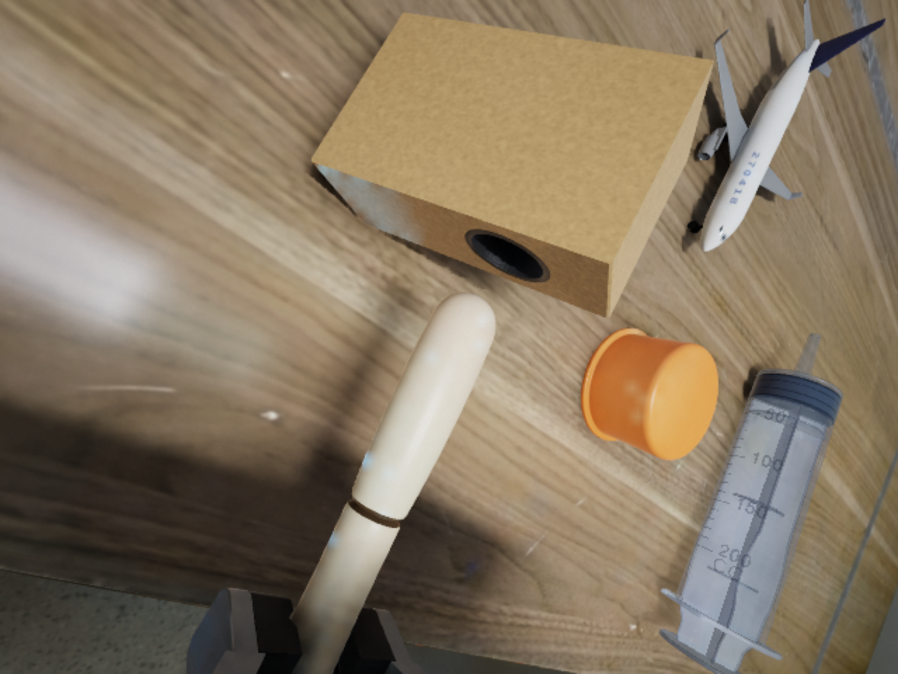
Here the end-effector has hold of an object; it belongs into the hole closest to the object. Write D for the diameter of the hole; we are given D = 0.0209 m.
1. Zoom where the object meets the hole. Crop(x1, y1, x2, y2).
crop(250, 170, 670, 590)
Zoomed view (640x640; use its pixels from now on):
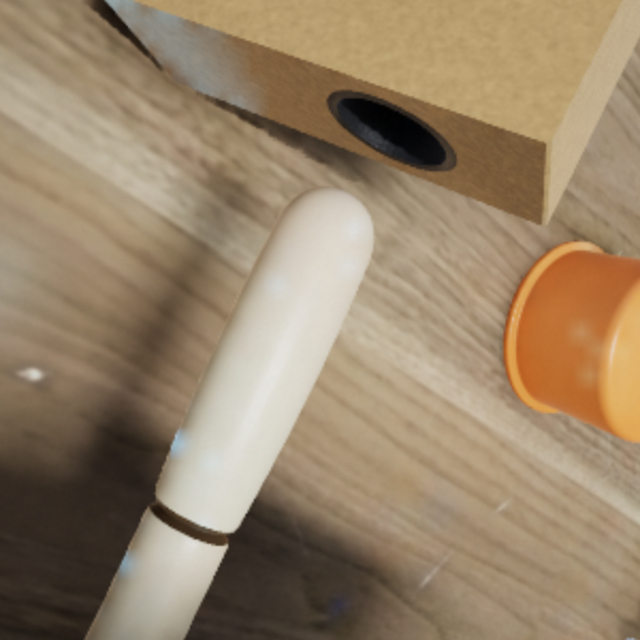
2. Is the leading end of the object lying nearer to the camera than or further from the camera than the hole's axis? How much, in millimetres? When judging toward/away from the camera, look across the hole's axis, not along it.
nearer, 5.5 mm
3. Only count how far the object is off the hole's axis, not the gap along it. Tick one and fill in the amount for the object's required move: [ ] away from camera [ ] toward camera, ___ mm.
Away from camera, 5.5 mm
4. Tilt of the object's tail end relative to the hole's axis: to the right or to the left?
right
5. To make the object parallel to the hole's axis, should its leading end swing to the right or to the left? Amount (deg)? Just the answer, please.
right, 3°
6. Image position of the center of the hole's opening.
(390, 133)
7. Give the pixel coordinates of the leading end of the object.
(345, 193)
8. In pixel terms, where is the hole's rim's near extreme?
(402, 113)
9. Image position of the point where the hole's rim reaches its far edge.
(381, 149)
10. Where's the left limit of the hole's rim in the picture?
(337, 104)
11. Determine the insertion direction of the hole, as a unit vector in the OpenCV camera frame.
[0.47, -0.87, 0.14]
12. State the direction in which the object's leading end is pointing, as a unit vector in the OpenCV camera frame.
[0.43, -0.89, 0.14]
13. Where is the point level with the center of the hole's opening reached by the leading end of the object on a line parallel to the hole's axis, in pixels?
(386, 117)
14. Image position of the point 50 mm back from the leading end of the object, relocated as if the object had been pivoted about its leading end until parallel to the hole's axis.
(192, 474)
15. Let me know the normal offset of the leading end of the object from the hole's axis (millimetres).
5.8 mm
